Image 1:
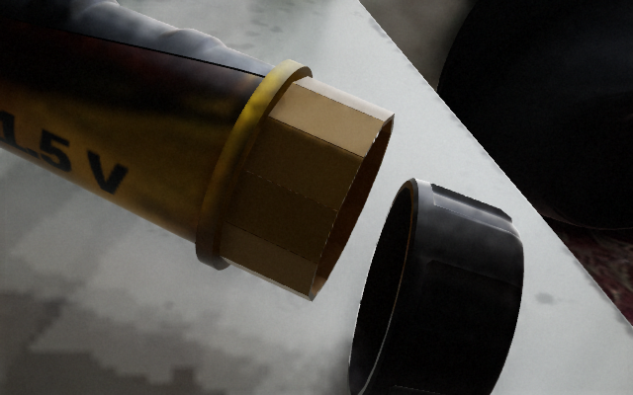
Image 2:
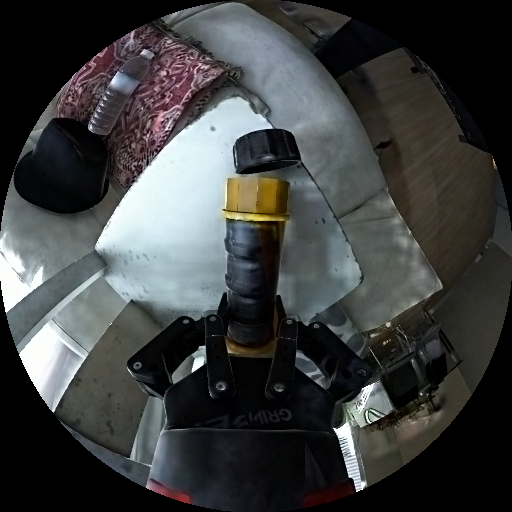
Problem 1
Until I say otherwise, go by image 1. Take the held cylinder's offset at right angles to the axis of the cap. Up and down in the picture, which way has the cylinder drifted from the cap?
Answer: Up
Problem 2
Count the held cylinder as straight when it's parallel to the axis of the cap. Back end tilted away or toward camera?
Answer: away
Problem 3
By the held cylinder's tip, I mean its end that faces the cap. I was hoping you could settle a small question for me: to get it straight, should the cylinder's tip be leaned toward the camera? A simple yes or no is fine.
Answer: No
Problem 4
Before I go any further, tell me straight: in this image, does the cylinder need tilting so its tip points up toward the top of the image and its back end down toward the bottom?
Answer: Yes
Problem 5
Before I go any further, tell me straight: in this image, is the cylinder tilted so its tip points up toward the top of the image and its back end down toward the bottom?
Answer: No
